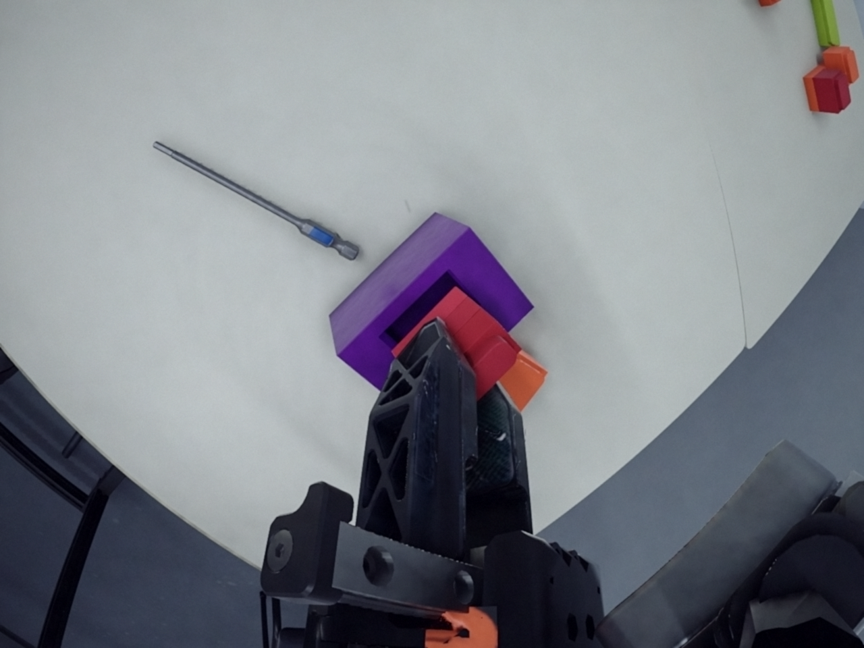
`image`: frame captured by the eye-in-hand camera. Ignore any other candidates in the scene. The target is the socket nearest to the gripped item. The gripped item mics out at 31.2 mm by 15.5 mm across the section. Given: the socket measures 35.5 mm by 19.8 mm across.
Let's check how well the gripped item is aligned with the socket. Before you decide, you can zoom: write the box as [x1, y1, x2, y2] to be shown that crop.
[300, 210, 510, 420]
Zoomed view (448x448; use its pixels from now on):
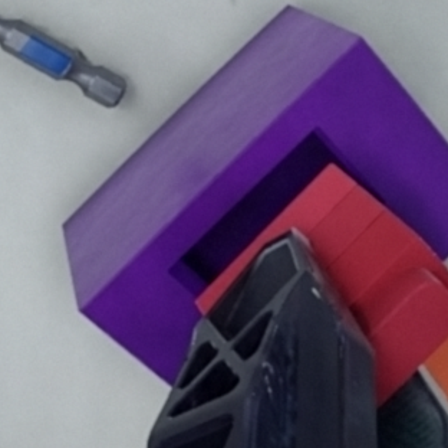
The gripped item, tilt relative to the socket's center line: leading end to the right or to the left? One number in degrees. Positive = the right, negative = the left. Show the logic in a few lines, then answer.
Leading end at (291, 259)
30 mm back along its center line: (372, 353)
If it were straight, that would be at (356, 343)
The difference has a component of 17.4 px to the right
At about 6.91 px/mm, that's 17.4 / 6.91 = 2.5 mm
Its rear end leans asin(2.5 / 30) = 5° that way, so its leading end points to the left
Answer: -5
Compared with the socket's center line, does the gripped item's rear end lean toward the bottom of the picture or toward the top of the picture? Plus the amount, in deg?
Down, 4°
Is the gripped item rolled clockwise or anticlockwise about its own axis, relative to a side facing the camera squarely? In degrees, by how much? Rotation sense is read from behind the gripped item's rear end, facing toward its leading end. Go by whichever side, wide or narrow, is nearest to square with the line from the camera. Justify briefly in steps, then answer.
Across its leading end, its midline runs from (225, 326) to (358, 191)
Square to the camera, that would run from (220, 321) to (363, 196)
So it's rolled about 5° anticlockwise
Answer: Anticlockwise, 5°
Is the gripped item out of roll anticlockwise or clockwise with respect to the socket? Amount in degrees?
Anticlockwise, 1°
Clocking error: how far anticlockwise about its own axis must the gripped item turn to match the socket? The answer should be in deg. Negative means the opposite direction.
-1
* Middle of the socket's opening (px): (278, 235)
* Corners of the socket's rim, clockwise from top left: (166, 271), (317, 124), (386, 201), (242, 339)
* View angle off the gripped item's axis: 35°
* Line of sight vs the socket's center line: 27°
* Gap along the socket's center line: 9.3 mm
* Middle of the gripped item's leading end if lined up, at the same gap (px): (294, 255)
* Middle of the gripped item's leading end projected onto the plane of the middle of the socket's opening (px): (276, 238)
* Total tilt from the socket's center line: 6°
